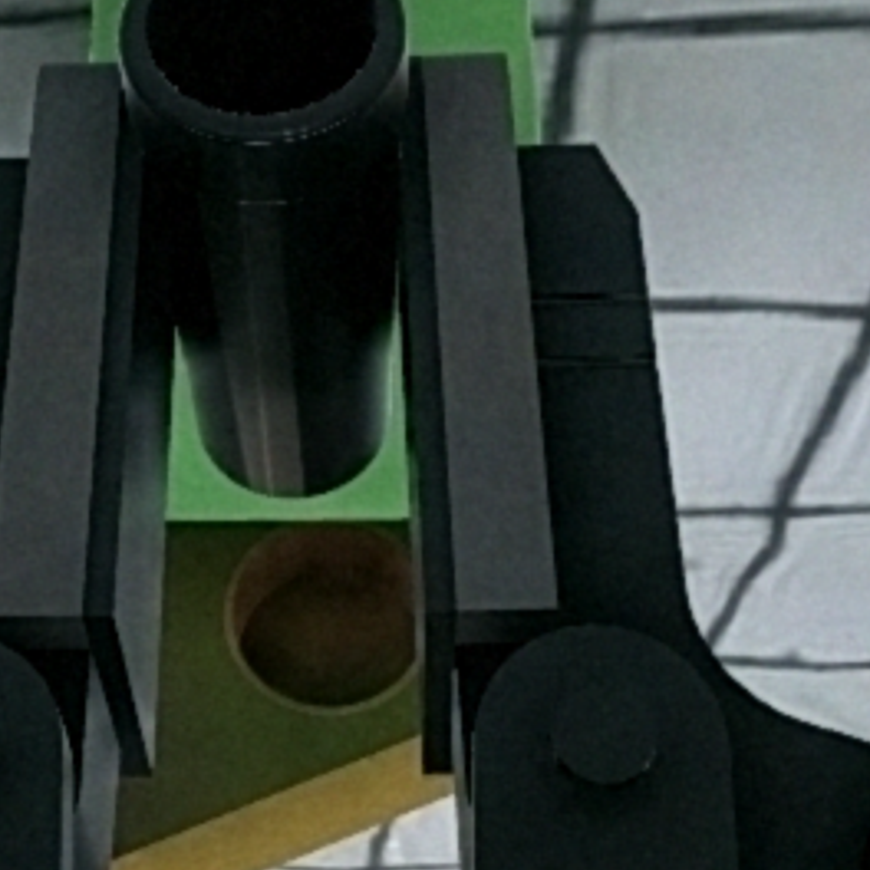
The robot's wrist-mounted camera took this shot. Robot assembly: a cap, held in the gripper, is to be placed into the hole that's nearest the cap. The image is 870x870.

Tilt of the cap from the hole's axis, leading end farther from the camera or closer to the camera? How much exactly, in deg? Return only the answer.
Closer, 2°
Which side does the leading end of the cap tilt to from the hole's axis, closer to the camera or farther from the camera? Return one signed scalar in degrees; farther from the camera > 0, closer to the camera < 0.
-2
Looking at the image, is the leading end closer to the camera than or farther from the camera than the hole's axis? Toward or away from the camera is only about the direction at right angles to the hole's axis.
Closer
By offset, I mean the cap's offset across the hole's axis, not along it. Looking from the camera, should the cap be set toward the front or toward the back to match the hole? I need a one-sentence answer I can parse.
It should be set toward the back.
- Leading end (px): [293, 415]
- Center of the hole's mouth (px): [329, 612]
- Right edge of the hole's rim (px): [427, 606]
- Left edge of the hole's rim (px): [231, 617]
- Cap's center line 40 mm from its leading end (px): [263, 60]
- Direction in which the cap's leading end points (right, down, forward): [0.05, 0.61, 0.79]
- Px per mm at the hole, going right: 11.5
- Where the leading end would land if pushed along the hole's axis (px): [310, 660]
